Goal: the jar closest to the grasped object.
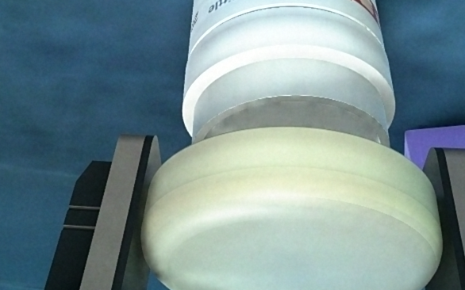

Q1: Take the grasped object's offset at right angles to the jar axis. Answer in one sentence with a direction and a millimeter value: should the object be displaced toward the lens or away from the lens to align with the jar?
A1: It should be displaced 9.4 mm away from the lens.
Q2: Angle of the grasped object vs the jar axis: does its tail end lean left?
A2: yes
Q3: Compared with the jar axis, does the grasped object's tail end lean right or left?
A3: left
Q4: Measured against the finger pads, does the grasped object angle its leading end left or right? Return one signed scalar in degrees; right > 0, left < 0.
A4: 0
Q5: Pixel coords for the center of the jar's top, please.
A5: [290, 156]
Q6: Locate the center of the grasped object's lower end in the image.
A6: [290, 208]
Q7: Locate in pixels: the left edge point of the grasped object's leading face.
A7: [151, 206]
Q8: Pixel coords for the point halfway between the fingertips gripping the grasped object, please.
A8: [290, 178]
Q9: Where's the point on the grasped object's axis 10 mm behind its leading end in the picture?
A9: [289, 256]
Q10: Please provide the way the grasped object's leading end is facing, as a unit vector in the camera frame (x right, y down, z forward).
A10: [0.05, -0.76, 0.64]
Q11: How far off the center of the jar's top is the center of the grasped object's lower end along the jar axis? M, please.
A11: 0.0180 m
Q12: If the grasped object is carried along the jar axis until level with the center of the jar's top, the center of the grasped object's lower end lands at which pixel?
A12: [287, 132]
